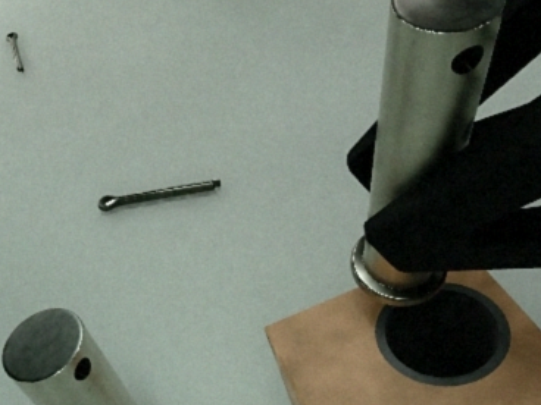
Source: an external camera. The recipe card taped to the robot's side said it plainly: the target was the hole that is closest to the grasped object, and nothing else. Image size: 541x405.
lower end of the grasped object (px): (397, 267)
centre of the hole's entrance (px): (440, 331)
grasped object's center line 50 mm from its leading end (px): (432, 77)
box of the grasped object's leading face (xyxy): [350, 230, 446, 307]
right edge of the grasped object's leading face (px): (446, 268)
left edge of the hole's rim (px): (384, 332)
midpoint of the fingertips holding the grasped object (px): (369, 214)
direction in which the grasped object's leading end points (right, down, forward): [0.18, 0.58, 0.80]
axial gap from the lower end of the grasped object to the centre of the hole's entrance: 12.6 mm
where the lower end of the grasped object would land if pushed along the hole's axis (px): (401, 305)
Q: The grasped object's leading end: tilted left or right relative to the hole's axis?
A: left
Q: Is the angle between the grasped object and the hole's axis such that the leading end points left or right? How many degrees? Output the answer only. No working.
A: left, 9 deg
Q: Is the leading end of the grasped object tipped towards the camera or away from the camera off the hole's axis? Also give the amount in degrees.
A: away, 7 deg
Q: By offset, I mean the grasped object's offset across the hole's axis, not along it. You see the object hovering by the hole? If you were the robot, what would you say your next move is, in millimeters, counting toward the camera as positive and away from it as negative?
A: +6.9 mm
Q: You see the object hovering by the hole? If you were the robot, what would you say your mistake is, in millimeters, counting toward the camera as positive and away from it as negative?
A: -6.9 mm
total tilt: 12 deg
